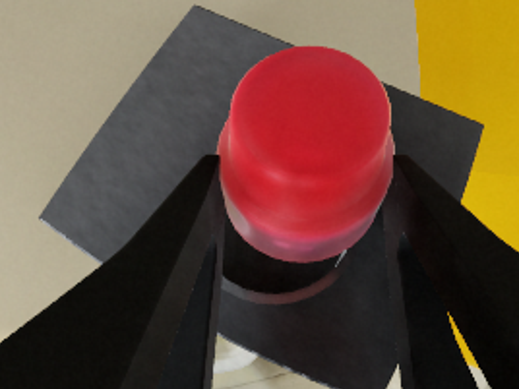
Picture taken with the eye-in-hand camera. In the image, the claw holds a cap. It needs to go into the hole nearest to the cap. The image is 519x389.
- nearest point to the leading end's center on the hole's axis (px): [275, 207]
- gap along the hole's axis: 4 mm
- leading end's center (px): [302, 185]
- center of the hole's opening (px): [275, 212]

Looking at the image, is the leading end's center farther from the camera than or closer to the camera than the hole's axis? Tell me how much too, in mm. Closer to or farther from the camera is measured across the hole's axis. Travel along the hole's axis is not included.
farther, 5 mm

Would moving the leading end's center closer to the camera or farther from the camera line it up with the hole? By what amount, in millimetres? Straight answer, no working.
closer, 5 mm

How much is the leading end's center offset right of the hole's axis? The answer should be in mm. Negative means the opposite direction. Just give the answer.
6

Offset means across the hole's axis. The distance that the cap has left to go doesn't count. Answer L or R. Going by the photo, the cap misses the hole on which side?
R

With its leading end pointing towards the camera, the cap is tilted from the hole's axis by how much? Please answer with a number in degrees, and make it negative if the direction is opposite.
8

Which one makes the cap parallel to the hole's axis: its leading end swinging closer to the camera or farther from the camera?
farther
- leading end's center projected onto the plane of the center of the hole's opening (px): [301, 191]
